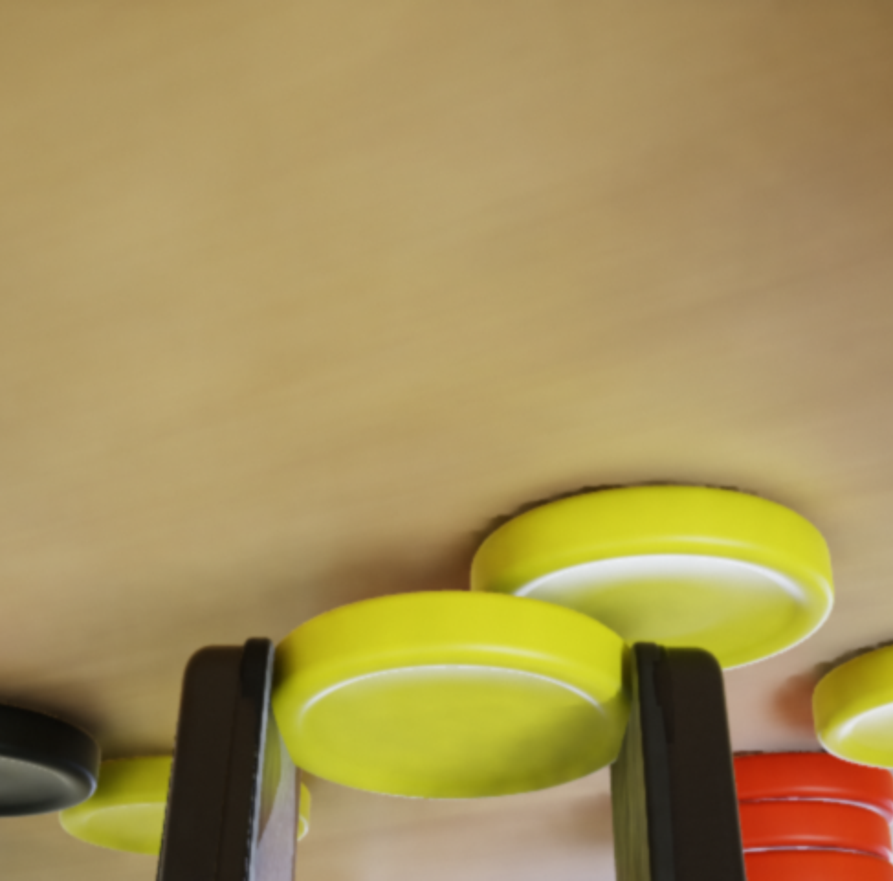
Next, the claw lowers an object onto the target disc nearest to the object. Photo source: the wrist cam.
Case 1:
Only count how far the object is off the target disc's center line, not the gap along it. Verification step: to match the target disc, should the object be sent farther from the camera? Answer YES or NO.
YES

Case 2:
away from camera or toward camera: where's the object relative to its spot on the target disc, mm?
toward camera, 1 mm

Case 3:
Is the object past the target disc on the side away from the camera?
No

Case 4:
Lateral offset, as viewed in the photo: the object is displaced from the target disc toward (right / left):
Left

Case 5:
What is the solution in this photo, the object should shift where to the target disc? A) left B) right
B

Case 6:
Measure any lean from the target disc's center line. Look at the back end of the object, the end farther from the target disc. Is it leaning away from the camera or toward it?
Toward it

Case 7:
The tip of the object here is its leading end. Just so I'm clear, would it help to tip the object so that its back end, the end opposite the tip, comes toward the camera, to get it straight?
No

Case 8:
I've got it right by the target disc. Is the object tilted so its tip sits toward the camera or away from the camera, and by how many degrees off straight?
Tip away from the camera, 5°
